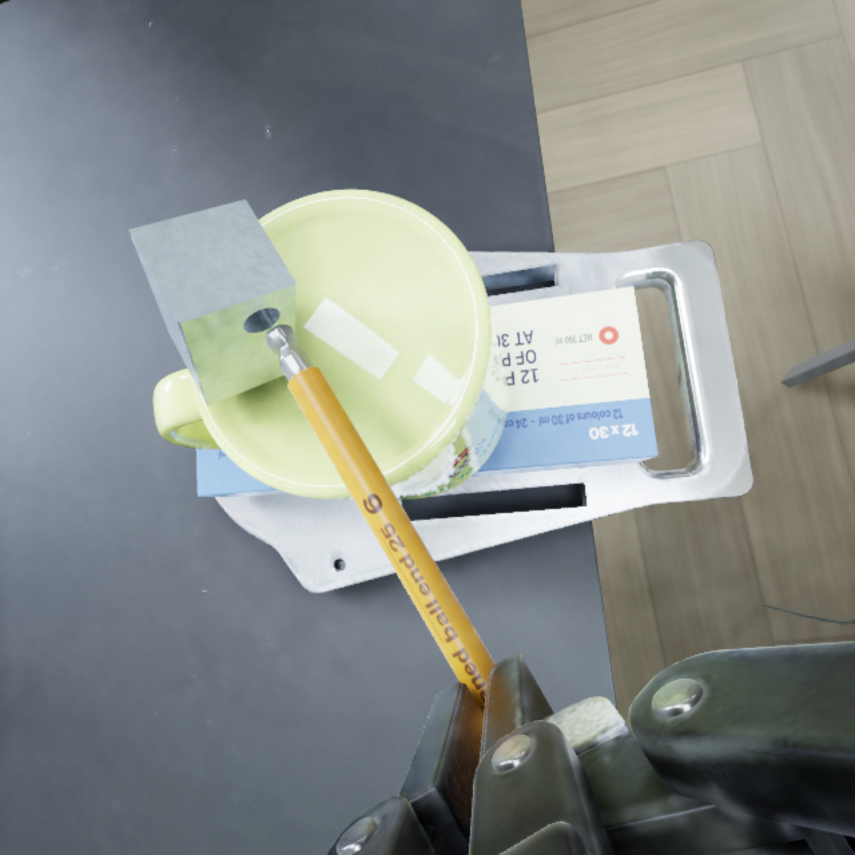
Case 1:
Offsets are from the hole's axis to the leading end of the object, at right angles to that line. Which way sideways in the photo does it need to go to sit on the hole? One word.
left
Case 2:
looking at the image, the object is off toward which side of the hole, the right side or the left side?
the right side
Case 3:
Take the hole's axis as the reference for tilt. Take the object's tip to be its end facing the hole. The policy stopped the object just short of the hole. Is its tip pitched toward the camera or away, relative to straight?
Its tip is pitched toward the camera.
